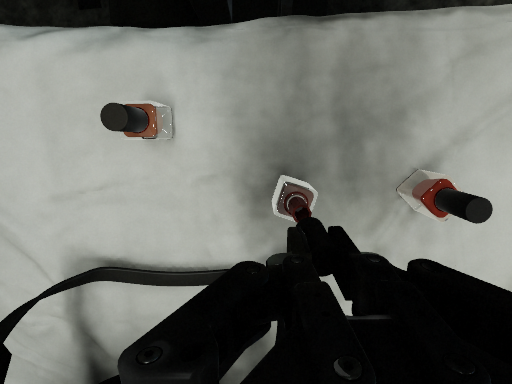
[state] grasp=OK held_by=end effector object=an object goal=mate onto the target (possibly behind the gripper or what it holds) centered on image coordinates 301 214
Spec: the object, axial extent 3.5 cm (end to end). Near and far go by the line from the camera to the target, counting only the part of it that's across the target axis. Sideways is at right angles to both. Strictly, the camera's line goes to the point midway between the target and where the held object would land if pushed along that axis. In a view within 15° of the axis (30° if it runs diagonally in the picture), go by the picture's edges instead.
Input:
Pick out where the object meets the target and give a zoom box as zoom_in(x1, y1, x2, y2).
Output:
zoom_in(260, 170, 360, 270)
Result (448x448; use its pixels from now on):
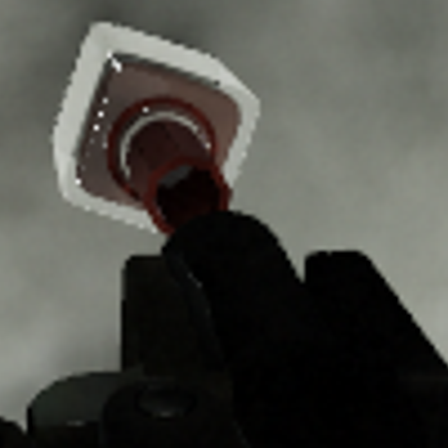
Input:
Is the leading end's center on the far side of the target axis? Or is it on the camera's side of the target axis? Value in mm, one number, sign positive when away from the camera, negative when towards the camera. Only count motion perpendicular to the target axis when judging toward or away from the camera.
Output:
4.8
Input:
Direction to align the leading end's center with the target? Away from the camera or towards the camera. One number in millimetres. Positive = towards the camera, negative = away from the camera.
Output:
4.8
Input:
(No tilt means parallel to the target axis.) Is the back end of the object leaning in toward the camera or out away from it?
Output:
away
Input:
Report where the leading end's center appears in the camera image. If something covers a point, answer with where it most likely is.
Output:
x=220, y=270
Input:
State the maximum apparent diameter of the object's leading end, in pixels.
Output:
132
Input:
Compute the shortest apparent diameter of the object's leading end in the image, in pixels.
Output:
117
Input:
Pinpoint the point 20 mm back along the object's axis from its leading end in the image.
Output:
x=253, y=344
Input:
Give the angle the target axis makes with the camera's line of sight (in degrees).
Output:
15.9
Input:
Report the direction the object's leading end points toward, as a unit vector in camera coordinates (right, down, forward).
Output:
[-0.03, -0.31, 0.95]
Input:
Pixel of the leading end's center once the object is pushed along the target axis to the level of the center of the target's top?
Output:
x=198, y=229
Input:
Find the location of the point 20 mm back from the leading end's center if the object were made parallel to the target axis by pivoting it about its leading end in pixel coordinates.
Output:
x=247, y=321
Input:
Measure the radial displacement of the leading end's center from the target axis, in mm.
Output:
4.8
